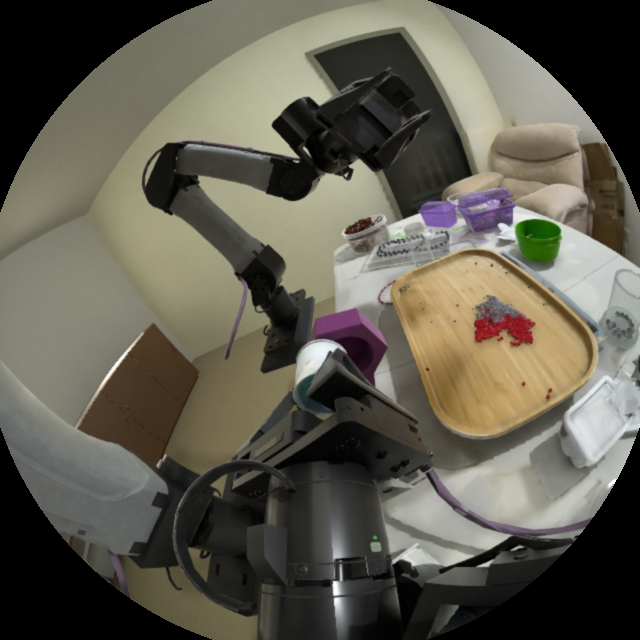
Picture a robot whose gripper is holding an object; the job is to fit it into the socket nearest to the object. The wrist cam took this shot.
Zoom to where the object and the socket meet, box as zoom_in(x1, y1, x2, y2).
zoom_in(220, 250, 420, 450)
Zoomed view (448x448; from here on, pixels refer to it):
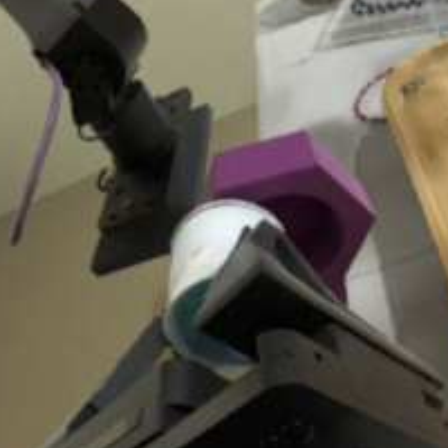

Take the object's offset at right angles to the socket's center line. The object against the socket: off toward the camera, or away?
toward the camera

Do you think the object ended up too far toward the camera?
Yes

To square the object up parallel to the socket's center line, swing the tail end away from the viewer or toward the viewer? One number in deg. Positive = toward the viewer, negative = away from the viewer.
-6

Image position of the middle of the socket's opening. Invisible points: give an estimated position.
(285, 242)

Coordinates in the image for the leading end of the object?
(228, 249)

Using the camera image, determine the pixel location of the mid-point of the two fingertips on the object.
(220, 277)

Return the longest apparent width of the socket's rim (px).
121 px

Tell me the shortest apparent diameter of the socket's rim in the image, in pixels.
89 px

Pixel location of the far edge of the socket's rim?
(290, 283)

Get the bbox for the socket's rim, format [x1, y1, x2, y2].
[224, 193, 344, 284]

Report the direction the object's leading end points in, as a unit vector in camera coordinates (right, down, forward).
[-0.03, -0.44, 0.90]

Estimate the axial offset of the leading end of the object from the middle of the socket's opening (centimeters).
0.36 cm

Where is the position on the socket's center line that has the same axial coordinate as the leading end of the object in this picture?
(286, 248)

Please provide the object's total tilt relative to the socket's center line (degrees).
6 degrees
